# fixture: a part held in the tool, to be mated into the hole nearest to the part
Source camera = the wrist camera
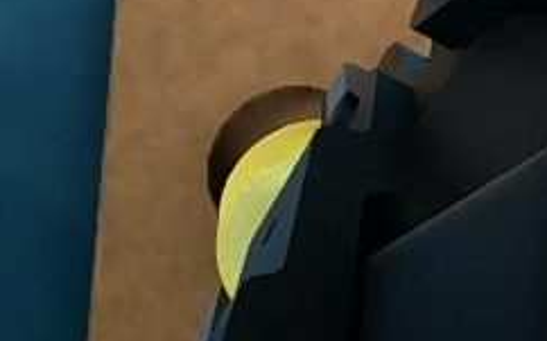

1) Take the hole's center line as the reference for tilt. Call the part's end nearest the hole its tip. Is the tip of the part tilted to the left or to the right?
The tip is tilted to the right.

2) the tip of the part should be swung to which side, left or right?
left

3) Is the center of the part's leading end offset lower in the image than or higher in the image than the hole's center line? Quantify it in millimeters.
3.5 mm higher

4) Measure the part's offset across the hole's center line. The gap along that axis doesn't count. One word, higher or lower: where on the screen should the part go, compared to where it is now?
lower

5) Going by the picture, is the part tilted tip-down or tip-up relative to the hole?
tip-up

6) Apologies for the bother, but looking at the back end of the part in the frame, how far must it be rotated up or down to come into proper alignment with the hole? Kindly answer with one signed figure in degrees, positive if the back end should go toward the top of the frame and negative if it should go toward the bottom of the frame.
+4°

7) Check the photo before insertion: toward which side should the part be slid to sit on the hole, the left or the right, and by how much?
The right, 2.5 mm
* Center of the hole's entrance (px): [293, 171]
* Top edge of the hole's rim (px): [294, 85]
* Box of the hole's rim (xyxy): [207, 85, 378, 254]
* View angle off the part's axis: 22°
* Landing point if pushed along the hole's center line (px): [279, 152]
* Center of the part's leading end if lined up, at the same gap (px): [339, 237]
